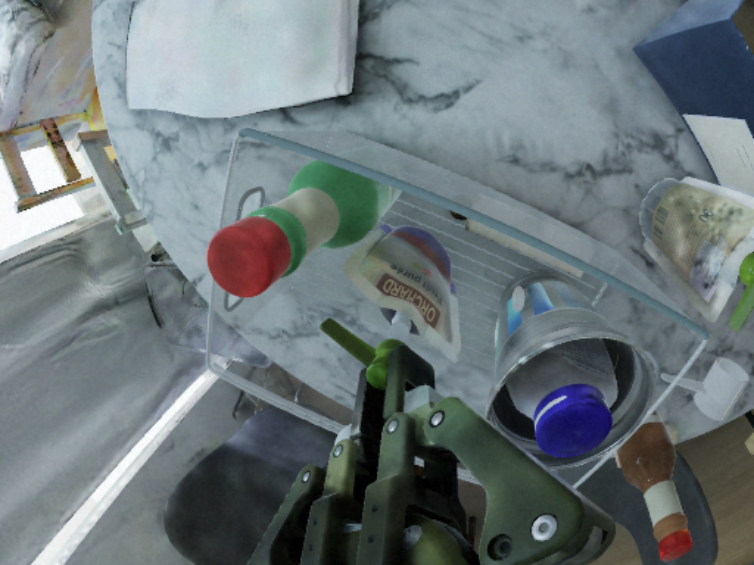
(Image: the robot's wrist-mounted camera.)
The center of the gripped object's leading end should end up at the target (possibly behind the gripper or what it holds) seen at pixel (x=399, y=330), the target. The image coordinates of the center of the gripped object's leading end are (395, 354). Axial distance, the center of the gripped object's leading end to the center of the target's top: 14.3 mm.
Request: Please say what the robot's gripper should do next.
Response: Tilt the gripped object's back end 8° to the right and 4° further from the camera, pivoting on its leading end. Move the gripped object 2 mm to the left and 3 mm nearer to the camera. Then guide it straight on.
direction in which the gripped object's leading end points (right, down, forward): [0.33, -0.29, 0.90]
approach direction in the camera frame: [0.22, -0.40, 0.89]
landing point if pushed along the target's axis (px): (400, 337)
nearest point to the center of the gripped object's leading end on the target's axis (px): (393, 347)
